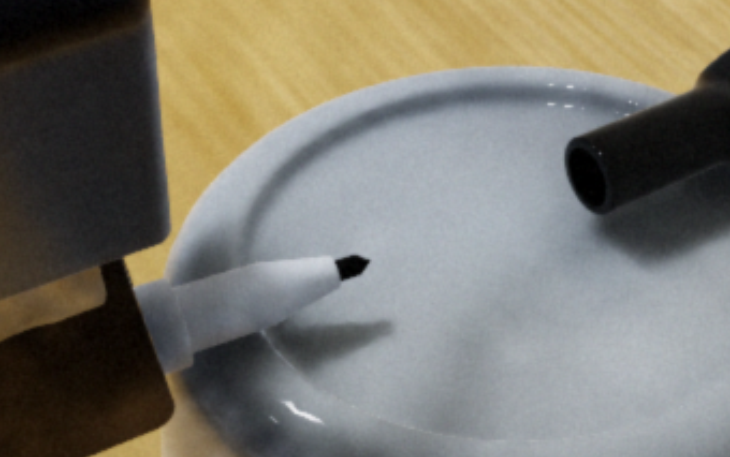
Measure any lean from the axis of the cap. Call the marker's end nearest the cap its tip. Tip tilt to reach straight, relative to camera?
10° away from the camera.
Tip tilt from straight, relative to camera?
10° toward the camera.
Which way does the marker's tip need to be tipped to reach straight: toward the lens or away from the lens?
Away from the lens, by 10°.
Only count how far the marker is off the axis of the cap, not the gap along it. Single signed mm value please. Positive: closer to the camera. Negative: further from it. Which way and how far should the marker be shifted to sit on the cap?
2.2
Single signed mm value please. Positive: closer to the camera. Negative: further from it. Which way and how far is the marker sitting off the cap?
-2.2
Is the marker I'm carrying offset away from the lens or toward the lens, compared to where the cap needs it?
It's offset away from the lens.
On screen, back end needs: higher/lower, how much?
Lower, 5°
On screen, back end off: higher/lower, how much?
Higher, 5°
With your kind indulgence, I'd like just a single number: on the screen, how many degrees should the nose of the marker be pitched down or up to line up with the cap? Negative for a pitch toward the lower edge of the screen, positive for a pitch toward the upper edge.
+5°
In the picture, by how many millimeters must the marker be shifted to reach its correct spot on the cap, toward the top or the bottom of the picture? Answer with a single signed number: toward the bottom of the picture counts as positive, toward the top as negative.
+0.9 mm
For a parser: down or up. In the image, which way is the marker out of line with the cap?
up
